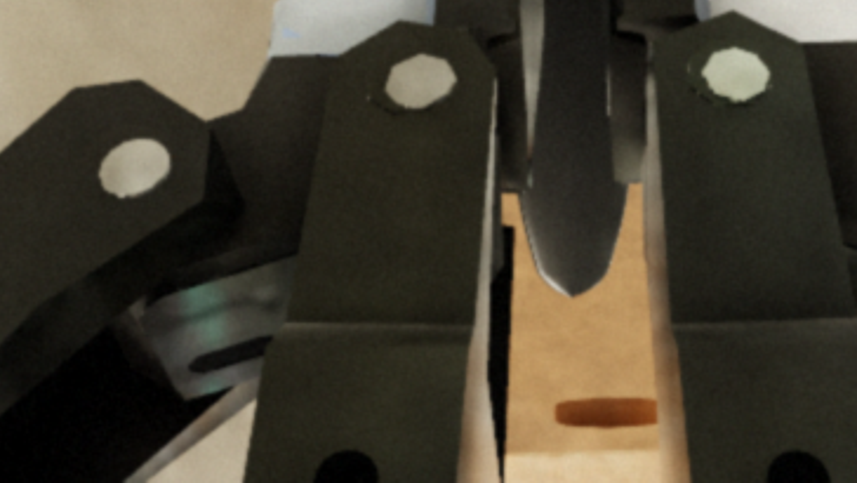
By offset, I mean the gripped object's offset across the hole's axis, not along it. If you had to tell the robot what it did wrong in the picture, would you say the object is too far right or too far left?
I'd say it's too far left.
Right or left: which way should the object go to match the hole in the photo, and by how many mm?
Right, 4 mm
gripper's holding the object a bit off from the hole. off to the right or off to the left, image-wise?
to the left
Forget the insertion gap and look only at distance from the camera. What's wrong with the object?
Too close to the camera.
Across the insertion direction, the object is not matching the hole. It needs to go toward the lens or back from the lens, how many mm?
Back from the lens, 8 mm.
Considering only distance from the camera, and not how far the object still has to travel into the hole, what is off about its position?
It is too close to the camera
